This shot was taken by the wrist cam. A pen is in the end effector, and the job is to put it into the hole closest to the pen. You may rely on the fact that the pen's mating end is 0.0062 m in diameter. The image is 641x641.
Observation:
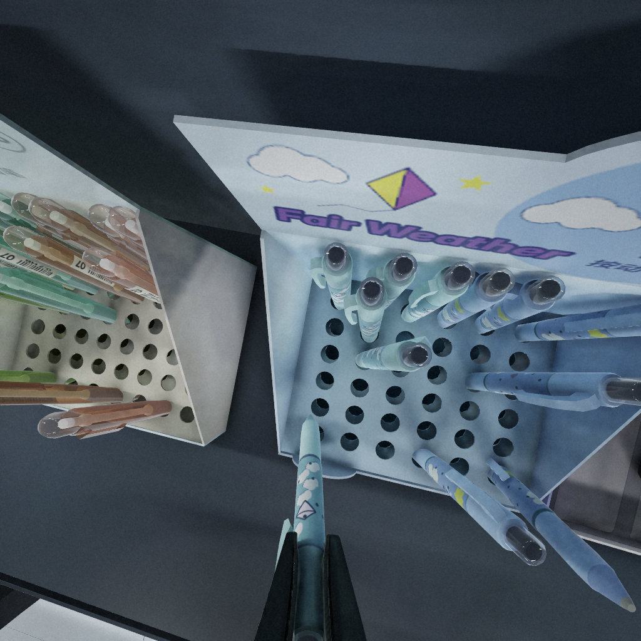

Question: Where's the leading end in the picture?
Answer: (310, 416)
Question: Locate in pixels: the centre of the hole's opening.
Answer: (319, 407)
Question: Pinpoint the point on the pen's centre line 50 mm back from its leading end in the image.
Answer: (309, 463)
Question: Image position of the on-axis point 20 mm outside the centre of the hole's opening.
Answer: (314, 415)
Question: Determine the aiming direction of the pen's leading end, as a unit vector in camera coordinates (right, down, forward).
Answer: [-0.02, -0.19, 0.98]
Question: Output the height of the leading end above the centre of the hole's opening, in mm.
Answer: 11 mm
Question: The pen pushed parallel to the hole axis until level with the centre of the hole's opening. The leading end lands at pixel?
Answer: (313, 412)
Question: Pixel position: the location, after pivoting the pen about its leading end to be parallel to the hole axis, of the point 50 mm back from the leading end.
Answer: (290, 442)
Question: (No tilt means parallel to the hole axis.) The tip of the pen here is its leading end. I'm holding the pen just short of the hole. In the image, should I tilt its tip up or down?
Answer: Down
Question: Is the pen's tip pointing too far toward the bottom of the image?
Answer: No
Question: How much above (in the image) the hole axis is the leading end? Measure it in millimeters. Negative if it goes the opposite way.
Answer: -3
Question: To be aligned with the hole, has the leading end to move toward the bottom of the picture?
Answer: No
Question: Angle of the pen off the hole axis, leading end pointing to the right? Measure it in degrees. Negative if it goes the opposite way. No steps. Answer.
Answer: -10
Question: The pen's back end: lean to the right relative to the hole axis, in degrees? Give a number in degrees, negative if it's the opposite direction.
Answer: 10
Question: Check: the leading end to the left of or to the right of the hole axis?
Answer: Left
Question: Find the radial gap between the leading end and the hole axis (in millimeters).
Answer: 5 mm
